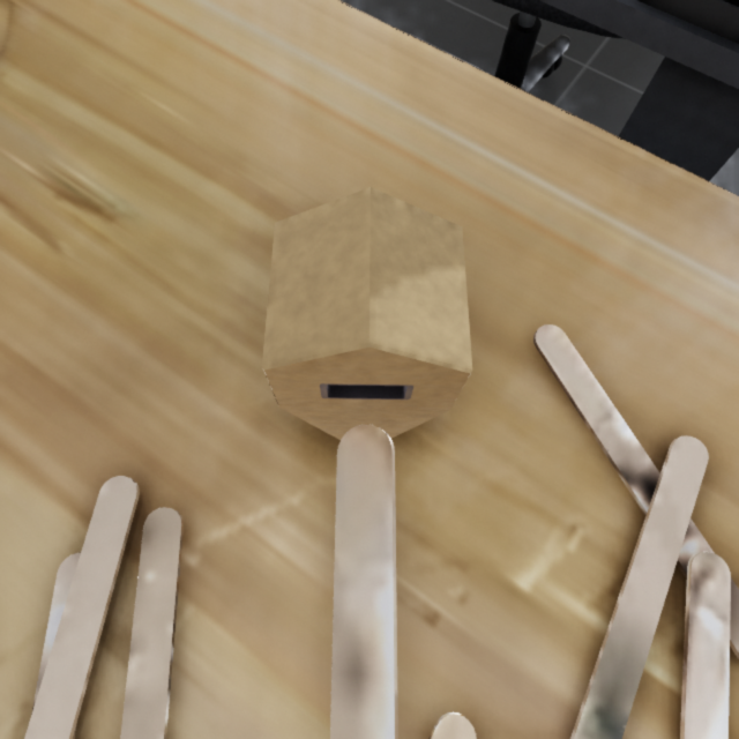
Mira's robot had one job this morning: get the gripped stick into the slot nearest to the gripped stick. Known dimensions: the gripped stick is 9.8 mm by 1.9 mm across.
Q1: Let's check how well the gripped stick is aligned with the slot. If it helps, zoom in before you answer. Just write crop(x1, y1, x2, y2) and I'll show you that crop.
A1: crop(220, 300, 590, 670)
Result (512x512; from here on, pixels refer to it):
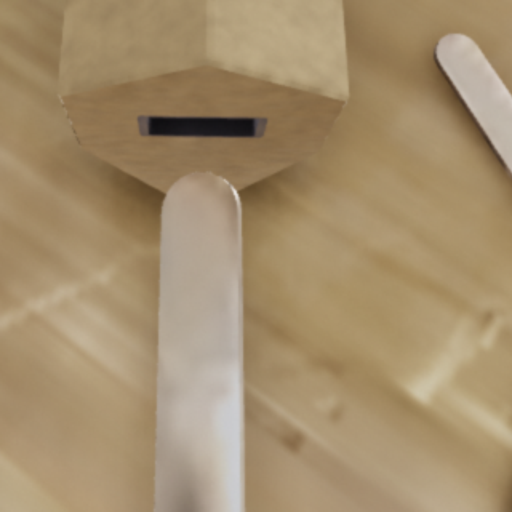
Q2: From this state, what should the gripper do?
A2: Tilt the gripped stick's back end 3° towards the camera, pivoting on its leading end. Turn it 19° clockwise, as seen from its back end. Move the gripped stick 7.0 mm away from the camera. Then push it straight in.
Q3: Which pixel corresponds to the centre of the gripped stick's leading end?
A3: [201, 172]
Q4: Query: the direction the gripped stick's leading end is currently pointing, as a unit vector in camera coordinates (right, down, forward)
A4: [0.00, -0.94, 0.33]
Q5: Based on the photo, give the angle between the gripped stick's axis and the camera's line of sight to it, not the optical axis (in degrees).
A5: 77°
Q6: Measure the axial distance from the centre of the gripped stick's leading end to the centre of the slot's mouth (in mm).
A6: 8.5 mm
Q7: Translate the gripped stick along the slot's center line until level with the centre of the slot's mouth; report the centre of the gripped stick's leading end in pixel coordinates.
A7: [201, 108]
